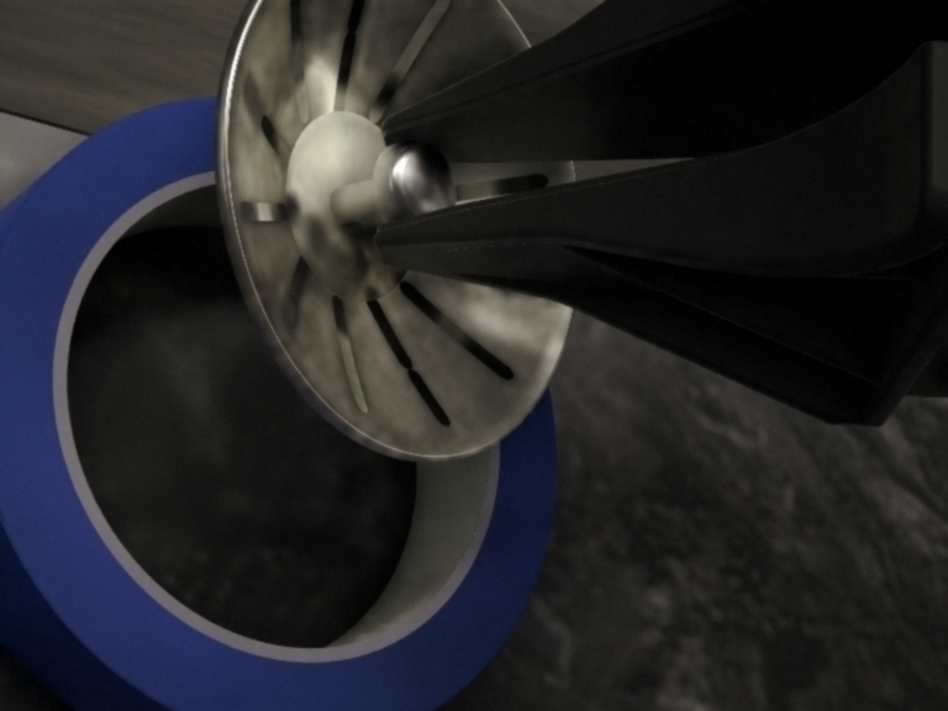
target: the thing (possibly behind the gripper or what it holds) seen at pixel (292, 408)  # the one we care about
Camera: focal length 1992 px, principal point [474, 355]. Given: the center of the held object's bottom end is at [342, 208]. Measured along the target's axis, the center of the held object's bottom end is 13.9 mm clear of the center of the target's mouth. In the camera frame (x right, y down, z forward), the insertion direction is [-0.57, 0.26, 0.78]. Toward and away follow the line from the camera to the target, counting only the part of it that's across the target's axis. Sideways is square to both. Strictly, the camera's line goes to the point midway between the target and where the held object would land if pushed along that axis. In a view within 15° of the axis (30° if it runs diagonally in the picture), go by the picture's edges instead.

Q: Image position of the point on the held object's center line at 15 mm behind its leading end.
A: [414, 193]
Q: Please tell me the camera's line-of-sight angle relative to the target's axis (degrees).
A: 33 degrees
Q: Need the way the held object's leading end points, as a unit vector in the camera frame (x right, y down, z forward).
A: [-0.77, 0.11, 0.62]
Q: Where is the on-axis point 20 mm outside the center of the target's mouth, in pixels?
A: [358, 377]
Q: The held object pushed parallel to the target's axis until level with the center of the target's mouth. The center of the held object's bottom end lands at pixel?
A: [299, 235]
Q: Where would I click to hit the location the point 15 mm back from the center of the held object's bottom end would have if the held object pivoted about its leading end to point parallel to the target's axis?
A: [393, 177]
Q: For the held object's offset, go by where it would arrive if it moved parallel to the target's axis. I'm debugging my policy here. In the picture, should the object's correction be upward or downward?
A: Downward
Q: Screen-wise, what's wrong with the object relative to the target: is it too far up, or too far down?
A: It's too far up on the screen.
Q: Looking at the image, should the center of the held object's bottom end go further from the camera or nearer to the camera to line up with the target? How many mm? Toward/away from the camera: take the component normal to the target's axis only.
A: Nearer, 17.5 mm
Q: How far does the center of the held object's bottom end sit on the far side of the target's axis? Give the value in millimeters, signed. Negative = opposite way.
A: 17.5
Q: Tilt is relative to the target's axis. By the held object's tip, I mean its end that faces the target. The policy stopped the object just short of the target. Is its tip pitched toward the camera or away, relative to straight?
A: Its tip is pitched toward the camera.
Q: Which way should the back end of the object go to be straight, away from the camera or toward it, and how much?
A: Toward the camera, 10 degrees.
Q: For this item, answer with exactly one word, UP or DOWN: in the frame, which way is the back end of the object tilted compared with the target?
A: DOWN
